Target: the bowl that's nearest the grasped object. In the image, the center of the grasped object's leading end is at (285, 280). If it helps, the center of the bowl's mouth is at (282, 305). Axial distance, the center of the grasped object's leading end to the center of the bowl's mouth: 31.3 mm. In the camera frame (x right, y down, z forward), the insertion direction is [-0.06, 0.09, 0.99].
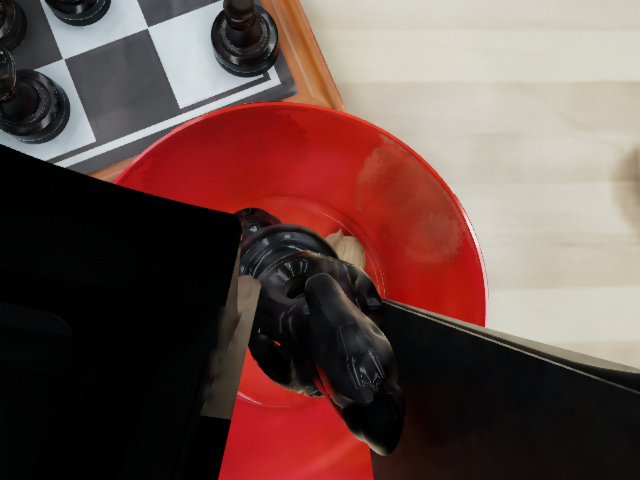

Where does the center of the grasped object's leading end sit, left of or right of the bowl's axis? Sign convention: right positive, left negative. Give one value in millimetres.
0.8
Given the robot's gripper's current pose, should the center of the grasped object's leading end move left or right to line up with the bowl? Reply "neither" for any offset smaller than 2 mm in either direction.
neither
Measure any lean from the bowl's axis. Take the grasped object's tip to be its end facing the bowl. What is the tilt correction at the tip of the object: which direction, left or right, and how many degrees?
Right, 6.5°
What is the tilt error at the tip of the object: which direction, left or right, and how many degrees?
Left, 6.5°
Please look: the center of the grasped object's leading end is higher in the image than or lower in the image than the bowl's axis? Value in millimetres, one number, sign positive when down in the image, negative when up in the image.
-7.5
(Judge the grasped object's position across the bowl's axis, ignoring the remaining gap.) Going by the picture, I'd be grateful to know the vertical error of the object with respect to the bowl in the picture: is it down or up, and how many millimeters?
Up, 7.5 mm
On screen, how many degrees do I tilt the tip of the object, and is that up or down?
9.5°, down
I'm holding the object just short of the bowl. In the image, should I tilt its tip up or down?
Down
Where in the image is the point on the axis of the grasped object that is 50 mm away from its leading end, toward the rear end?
(316, 324)
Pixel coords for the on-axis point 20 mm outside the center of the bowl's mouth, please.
(282, 307)
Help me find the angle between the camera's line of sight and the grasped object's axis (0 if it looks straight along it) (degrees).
11.1°
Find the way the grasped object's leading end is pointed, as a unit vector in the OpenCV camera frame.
[-0.17, -0.08, 0.98]
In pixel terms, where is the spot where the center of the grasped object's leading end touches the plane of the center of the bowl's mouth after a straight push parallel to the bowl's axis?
(285, 281)
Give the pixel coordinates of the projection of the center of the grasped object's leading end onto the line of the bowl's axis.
(282, 309)
